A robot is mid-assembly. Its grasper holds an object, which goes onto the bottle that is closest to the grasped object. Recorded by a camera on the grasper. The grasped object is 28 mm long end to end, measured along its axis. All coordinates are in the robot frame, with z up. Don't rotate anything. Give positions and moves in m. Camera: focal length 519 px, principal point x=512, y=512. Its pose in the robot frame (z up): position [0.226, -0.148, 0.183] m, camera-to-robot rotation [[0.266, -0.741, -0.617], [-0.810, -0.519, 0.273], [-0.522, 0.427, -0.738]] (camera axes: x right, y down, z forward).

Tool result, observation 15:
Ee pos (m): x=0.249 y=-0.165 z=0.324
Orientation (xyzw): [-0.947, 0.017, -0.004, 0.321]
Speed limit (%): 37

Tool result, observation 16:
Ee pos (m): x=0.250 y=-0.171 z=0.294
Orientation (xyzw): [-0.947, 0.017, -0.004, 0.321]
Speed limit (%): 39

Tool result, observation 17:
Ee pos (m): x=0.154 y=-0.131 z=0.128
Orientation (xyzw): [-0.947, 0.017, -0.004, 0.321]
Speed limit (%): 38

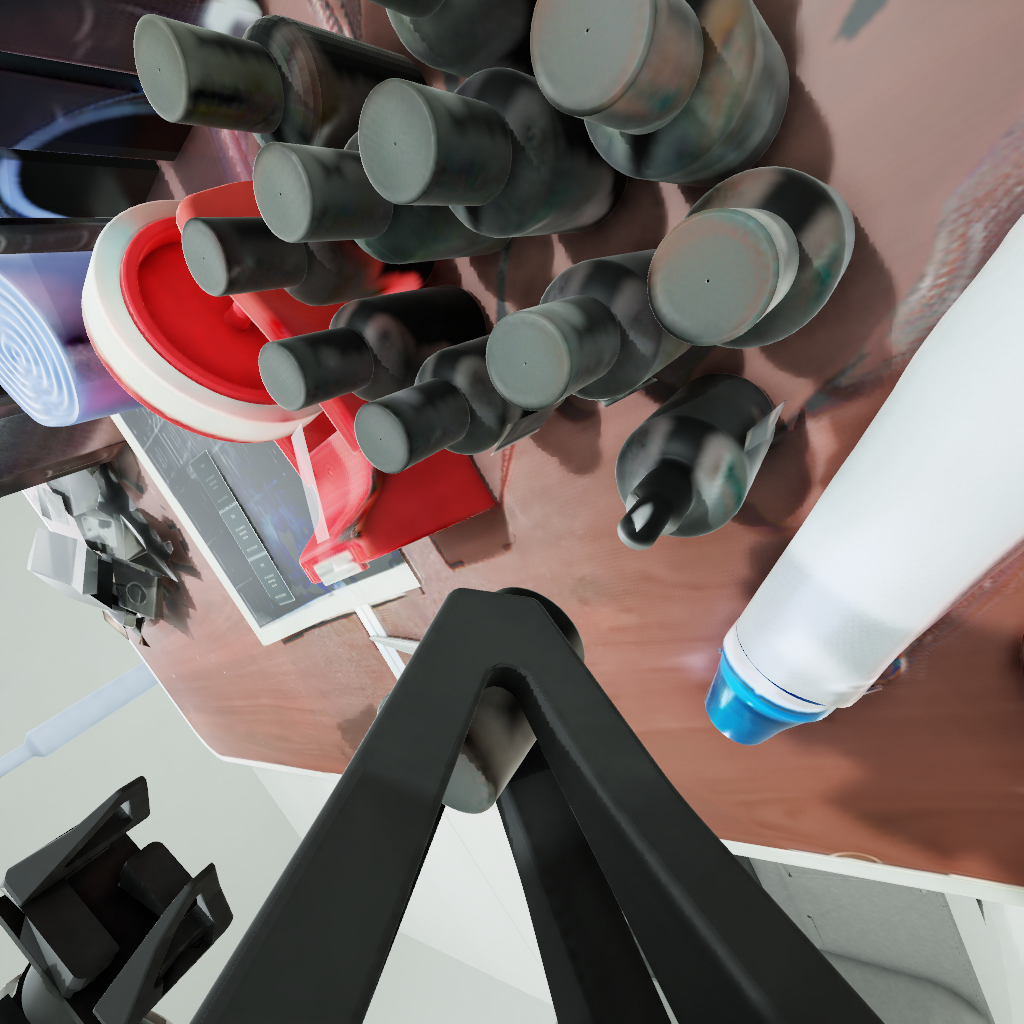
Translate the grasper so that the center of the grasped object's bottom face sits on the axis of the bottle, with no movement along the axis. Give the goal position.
x=0.158 y=-0.135 z=0.128

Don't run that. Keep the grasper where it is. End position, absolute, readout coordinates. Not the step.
x=0.154 y=-0.131 z=0.128

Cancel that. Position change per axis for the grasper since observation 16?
x=-0.096 y=0.040 z=-0.166
